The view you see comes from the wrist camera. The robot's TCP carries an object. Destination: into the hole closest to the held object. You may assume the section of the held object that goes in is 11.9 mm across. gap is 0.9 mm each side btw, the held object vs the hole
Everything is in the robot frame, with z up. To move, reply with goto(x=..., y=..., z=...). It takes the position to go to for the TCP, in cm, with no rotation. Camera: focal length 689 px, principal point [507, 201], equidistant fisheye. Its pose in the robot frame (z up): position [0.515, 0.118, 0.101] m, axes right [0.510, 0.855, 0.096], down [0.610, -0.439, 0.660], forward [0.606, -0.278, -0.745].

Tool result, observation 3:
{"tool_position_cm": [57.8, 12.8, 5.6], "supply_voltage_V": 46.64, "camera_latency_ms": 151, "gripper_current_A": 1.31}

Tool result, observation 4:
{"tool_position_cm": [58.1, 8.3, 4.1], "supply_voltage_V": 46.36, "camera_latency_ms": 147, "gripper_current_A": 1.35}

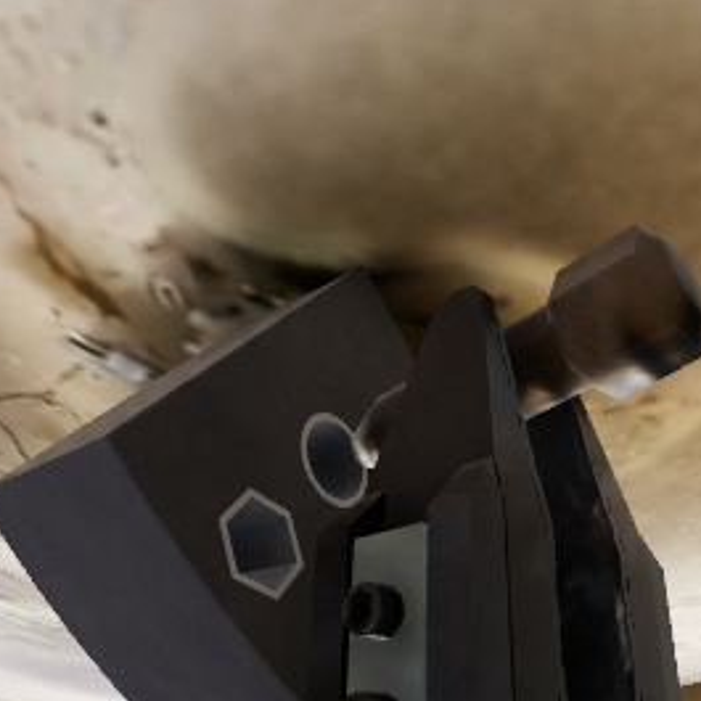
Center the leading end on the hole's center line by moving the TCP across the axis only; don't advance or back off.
goto(x=58.6, y=8.3, z=3.7)
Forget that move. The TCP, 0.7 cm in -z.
goto(x=58.1, y=8.3, z=3.4)
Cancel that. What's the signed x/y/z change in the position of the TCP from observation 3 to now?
[0.3, -4.5, -1.5]
